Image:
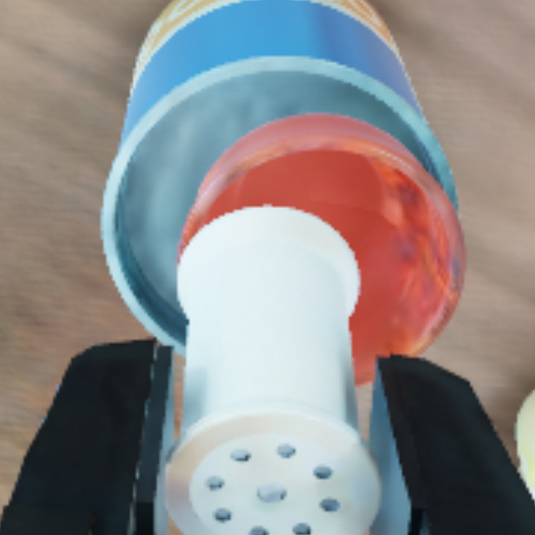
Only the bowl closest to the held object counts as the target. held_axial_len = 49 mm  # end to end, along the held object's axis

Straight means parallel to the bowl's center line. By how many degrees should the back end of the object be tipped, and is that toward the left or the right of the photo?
2°, toward the right.
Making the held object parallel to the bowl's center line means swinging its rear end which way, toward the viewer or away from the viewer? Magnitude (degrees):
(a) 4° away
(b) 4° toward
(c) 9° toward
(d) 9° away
c
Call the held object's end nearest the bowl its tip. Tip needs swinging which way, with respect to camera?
Away from the camera.
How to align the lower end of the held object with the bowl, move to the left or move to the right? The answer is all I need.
right
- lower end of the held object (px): [267, 280]
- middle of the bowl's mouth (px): [320, 271]
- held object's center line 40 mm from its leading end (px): [270, 448]
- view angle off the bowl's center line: 26°
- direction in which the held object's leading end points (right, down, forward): [0.11, -0.55, 0.83]
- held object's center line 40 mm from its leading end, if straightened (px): [275, 409]
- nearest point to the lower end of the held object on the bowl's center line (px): [321, 279]
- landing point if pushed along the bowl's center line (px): [266, 272]
